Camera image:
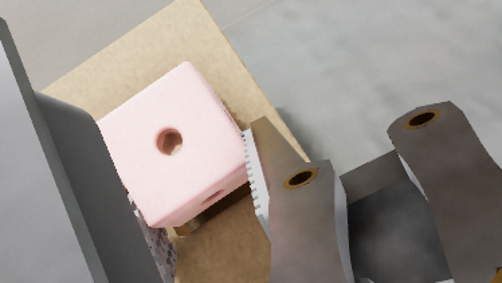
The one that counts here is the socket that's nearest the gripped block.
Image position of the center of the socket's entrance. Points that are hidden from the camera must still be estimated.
(197, 162)

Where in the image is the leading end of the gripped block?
(194, 153)

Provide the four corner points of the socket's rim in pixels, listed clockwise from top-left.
(127, 146), (213, 89), (272, 179), (179, 239)

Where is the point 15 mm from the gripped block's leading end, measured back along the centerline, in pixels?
(182, 148)

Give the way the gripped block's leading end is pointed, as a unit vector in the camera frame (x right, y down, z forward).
[0.21, 0.24, 0.95]

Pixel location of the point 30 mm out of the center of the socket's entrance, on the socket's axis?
(170, 152)

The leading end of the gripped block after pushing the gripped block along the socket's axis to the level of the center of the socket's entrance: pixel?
(194, 154)

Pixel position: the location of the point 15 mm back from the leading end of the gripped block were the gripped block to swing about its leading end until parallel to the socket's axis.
(181, 148)

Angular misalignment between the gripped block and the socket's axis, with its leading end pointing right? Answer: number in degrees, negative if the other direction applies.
-1

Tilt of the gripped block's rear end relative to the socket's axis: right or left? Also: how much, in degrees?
1° right

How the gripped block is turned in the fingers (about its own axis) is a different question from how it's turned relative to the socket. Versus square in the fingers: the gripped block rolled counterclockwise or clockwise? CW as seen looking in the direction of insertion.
counterclockwise

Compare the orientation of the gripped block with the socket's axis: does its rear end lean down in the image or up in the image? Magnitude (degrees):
0°

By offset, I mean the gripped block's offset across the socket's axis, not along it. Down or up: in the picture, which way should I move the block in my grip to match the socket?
down

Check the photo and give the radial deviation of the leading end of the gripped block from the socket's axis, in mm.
2.6
